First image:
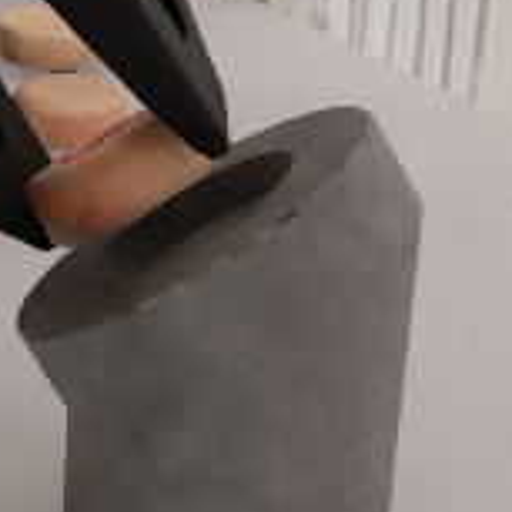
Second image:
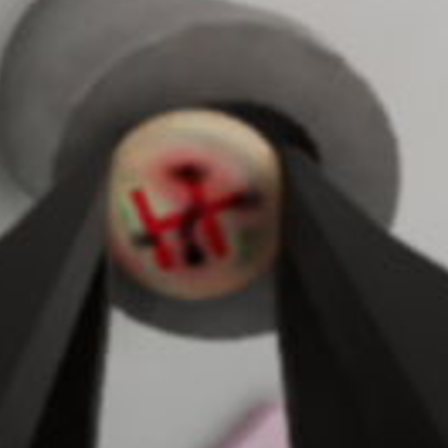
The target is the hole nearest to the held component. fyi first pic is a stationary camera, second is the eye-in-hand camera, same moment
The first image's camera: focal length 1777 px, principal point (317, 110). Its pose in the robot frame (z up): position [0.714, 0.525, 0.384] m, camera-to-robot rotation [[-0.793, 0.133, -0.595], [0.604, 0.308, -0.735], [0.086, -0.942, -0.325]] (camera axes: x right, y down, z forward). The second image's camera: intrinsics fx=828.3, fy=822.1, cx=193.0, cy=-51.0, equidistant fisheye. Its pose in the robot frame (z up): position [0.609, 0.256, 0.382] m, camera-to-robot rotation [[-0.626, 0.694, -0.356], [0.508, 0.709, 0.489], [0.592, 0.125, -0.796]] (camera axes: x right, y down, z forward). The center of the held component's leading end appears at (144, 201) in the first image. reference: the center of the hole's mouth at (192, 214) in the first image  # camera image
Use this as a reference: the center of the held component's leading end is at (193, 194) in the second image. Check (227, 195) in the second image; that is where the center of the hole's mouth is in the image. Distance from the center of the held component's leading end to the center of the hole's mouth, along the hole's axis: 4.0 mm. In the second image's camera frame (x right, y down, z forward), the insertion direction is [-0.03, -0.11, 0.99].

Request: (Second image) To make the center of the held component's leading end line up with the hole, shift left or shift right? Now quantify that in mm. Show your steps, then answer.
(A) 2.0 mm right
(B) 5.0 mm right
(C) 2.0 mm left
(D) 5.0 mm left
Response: Leading end at (193, 194), hole at (227, 195)
Gap along the axis ≈ 4.0 mm
Pushed straight in, it lands at (192, 183)
Its miss has a component of 33.2 px left
Scale that way ≈ 6.59 px/mm
Offset = 33.2 / 6.59 = 5.0 mm
Final answer: B
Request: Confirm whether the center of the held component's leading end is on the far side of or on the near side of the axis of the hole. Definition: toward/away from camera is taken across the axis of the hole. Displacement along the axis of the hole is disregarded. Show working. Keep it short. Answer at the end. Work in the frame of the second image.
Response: The second image: leading end at (193, 194), hole at (227, 195)
The first image: leading end at (144, 201), hole at (192, 214)
Let g be the gap along the axis, d the offset away from the second image's camera, and s the offset to the right in the second image
s ≈ -5.0 mm
In the second image it looks -1.1 mm out along the axis: 0.4 g + 0.92 d + 0.05 s = -1.1
In the first image it looks 4.7 mm out along the axis: 0.97 g - 0.23 d - 0.04 s = 4.7
Solving: g = 4.0 mm, d = -2.7 mm
Final answer: near side
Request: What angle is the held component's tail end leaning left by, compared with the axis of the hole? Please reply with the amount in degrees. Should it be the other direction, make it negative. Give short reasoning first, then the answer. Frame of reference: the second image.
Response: Leading end at (193, 194)
10 mm back along its center line: (194, 215)
If it were straight, that would be at (196, 222)
The difference has a component of 0.6 px left
At about 7.39 px/mm, that's 0.6 / 7.39 = 0.1 mm
Its tail end leans asin(0.1 / 10) = 1° that way, so its leading end points right
Final answer: 1
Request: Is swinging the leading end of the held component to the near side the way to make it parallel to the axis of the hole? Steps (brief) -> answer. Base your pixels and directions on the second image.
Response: If it were straight, the held component would be seen about 23° from end-on
It's seen about 17° from end-on
Its tail end leans 23 - 17 = 6° to the near side, so its leading end points to the far side
Final answer: yes
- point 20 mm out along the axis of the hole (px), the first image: (115, 86)
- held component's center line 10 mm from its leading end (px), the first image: (106, 138)
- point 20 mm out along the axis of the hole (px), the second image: (238, 254)
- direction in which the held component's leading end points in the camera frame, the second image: [-0.01, 0.00, 1.00]
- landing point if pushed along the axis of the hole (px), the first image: (160, 226)
